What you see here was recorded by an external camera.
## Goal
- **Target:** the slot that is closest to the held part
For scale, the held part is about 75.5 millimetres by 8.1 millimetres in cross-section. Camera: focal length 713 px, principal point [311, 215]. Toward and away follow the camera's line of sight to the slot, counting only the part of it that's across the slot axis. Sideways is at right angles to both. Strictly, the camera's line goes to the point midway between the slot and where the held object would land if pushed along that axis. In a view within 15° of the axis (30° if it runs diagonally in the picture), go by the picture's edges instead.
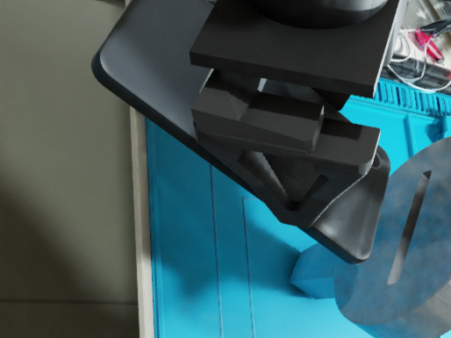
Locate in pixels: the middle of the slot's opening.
[410, 224]
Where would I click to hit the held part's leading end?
[377, 211]
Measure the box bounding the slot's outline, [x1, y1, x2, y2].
[386, 168, 432, 285]
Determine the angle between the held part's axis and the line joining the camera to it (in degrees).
62°
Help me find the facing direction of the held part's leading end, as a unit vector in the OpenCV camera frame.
[0.73, 0.55, 0.41]
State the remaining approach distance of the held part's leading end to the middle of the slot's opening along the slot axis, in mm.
24.7 mm
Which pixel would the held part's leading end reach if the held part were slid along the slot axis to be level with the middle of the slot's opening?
[410, 237]
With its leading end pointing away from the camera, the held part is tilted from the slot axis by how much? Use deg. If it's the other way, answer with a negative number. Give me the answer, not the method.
+1
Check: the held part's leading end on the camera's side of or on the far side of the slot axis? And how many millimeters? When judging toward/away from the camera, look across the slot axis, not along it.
Camera's side, 8.9 mm
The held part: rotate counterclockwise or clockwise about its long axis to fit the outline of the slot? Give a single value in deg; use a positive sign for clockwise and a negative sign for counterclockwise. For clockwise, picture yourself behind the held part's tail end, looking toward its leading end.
+7
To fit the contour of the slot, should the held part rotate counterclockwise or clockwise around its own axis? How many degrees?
Clockwise, 7°
